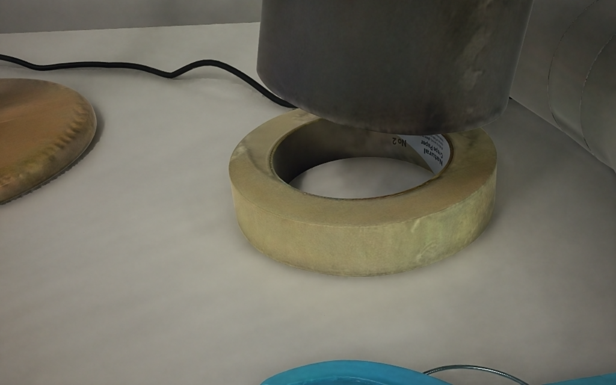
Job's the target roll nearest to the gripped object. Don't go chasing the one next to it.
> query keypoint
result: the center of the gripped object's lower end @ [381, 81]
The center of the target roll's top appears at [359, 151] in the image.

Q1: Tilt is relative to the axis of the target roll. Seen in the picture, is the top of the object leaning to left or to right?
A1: right

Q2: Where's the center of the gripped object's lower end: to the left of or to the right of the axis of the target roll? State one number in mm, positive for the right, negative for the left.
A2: 10.5

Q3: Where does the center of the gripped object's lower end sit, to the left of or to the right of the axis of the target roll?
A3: Right

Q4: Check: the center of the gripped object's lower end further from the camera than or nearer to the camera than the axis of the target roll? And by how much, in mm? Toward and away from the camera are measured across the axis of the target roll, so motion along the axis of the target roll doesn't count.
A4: Nearer, 3.6 mm

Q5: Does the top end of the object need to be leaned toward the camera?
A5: Yes

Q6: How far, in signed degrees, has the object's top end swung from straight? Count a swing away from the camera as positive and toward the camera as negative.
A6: +2.0°
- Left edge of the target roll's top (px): [227, 157]
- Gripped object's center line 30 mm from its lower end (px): [393, 9]
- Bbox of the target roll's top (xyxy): [227, 96, 496, 225]
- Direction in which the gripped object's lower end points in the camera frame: [-0.11, 0.87, 0.49]
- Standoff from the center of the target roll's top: 33.6 mm
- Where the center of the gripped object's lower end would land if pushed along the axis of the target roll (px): [384, 154]
